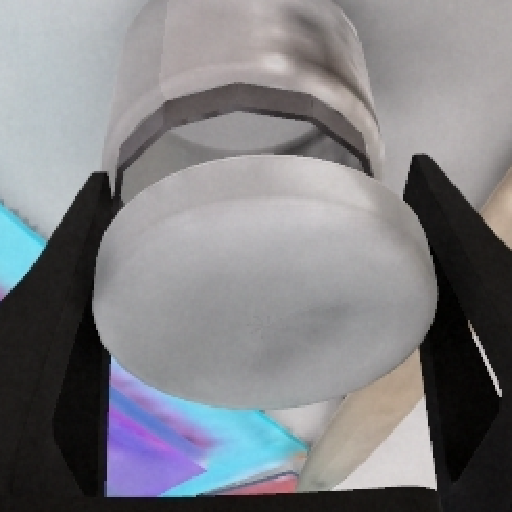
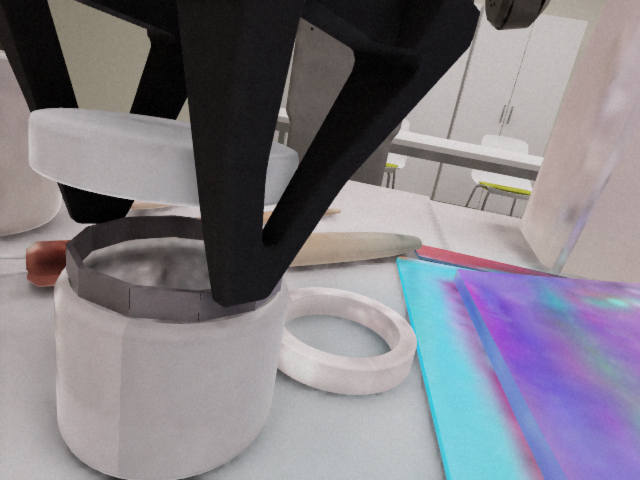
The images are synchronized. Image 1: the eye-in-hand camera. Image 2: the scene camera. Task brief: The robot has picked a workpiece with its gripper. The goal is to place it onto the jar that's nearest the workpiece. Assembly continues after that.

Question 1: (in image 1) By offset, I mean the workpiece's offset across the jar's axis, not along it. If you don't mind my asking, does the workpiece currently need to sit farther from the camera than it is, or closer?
farther
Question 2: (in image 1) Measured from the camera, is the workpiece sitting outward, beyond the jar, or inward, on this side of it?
Inward
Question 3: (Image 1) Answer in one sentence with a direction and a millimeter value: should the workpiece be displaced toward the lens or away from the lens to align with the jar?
It should be displaced 2 mm away from the lens.
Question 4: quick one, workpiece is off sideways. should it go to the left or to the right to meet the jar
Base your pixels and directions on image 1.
to the left
